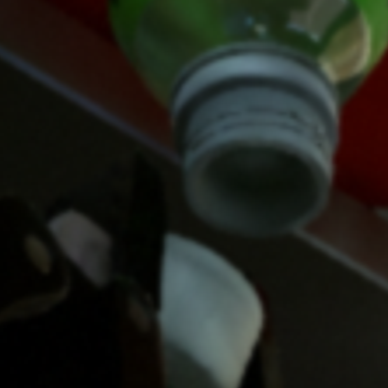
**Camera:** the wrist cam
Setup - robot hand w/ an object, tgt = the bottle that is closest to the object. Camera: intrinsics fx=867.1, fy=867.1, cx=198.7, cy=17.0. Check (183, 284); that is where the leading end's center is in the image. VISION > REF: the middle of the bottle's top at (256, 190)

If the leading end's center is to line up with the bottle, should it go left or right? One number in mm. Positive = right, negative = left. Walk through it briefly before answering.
Leading end at (183, 284), bottle at (256, 190)
Gap along the axis ≈ 9.8 mm
Pushed straight on, it lands at (186, 238)
Its miss has a component of 67.9 px left
Scale that way ≈ 5.66 px/mm
Offset = 67.9 / 5.66 = 12.0 mm
So: 12.0

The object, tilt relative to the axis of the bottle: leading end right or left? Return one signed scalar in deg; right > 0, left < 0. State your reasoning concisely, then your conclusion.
Leading end at (183, 284)
10 mm back along its center line: (159, 334)
If it were straight, that would be at (179, 335)
The difference has a component of 20.0 px left
At about 6.09 px/mm, that's 20.0 / 6.09 = 3.3 mm
Its tail end leans asin(3.3 / 10) = 19° that way, so its leading end points right
So: 19

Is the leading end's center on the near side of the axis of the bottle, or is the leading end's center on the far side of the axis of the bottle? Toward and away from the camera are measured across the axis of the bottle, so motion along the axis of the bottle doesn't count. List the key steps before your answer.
Leading end at (183, 284), bottle at (256, 190)
Gap along the axis ≈ 9.8 mm
Pushed straight on, it lands at (186, 238)
Its miss has a component of 51.2 px to the far side
Scale that way ≈ 3.79 px/mm
Offset = 51.2 / 3.79 = 13.5 mm
So: Far side

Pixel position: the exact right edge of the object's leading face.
(265, 314)

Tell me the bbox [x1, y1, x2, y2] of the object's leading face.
[105, 226, 264, 337]

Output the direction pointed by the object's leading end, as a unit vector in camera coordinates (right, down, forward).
[0.37, -0.61, 0.70]
